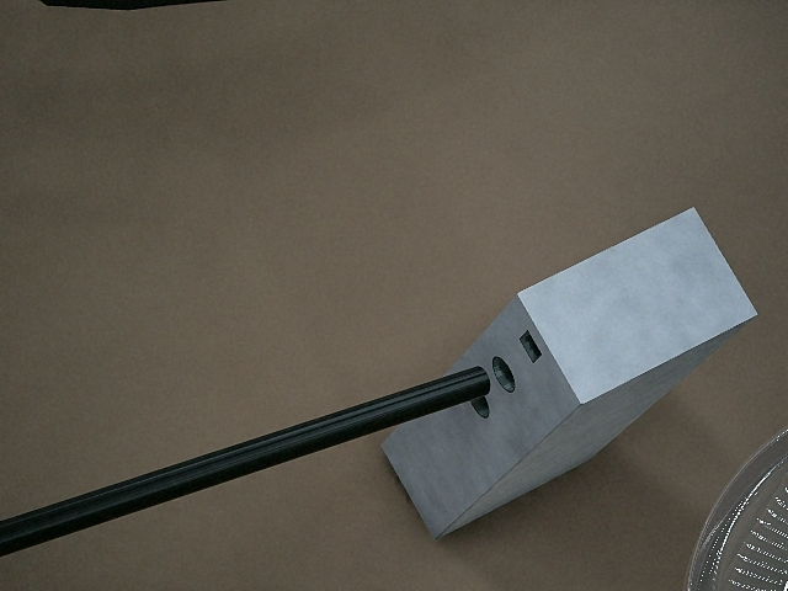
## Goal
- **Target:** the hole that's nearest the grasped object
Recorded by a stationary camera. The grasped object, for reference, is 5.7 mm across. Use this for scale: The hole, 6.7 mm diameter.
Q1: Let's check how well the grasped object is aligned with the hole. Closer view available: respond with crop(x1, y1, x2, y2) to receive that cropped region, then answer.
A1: crop(360, 320, 570, 530)
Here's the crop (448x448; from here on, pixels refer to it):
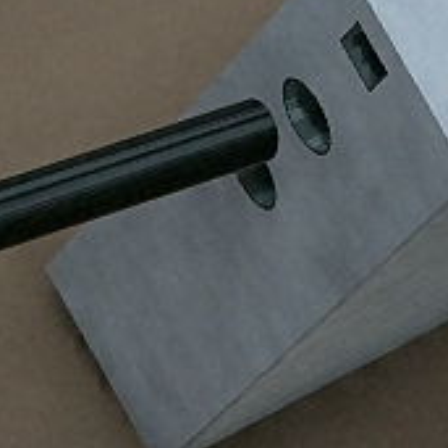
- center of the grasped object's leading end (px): (258, 129)
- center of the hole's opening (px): (306, 116)
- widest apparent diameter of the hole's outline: 77 px
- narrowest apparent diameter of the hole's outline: 31 px
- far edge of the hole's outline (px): (292, 123)
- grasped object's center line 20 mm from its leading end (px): (78, 189)
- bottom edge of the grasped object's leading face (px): (270, 160)
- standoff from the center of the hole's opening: 3.5 mm
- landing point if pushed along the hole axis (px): (290, 113)
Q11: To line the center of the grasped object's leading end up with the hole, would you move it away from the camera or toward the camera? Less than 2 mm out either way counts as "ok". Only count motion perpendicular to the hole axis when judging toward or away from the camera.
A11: toward
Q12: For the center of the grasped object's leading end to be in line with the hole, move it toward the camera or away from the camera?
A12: toward
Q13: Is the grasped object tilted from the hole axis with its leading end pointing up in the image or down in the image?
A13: down
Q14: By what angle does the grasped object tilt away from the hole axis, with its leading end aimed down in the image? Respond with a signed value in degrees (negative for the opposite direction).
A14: 7
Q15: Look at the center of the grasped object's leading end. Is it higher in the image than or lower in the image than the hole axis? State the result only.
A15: higher
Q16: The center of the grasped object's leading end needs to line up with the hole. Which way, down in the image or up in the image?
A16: down
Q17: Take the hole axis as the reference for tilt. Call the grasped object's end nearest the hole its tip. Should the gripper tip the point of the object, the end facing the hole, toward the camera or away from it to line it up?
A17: Toward the camera
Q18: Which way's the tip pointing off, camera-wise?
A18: Away from the camera.
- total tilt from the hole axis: 13 deg
